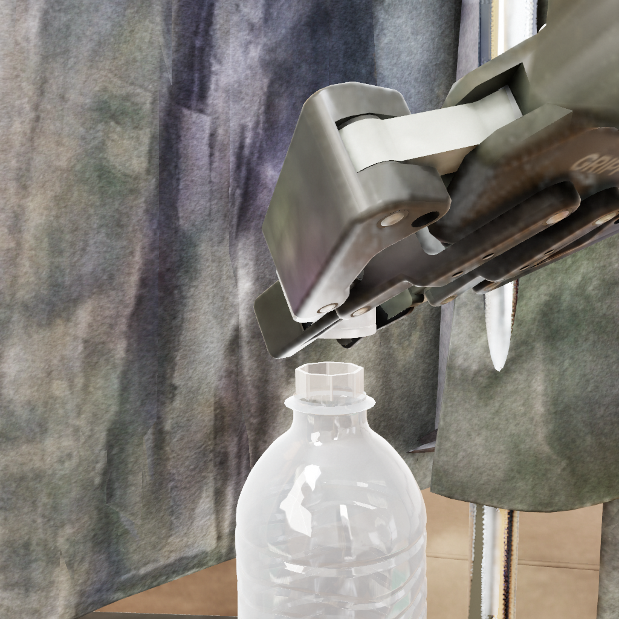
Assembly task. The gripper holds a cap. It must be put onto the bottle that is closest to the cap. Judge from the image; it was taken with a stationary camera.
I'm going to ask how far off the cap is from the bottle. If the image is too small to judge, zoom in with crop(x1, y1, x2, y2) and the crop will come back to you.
crop(280, 280, 410, 410)
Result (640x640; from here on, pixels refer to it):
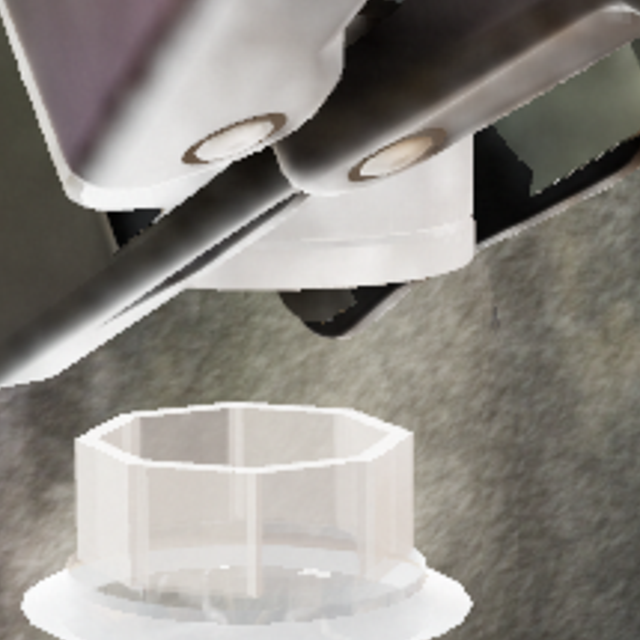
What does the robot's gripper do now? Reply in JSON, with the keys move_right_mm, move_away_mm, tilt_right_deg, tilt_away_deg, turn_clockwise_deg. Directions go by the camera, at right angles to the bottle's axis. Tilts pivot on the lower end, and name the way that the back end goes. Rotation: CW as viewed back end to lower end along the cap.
{"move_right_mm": -1.3, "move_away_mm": 4.4, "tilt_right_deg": 0, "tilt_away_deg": -1, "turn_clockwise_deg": 0}
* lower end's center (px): (261, 257)
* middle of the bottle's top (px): (243, 435)
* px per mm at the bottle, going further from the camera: 3.1
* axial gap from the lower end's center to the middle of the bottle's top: 13.2 mm
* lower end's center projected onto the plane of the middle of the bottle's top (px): (262, 449)
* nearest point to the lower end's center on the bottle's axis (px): (241, 247)
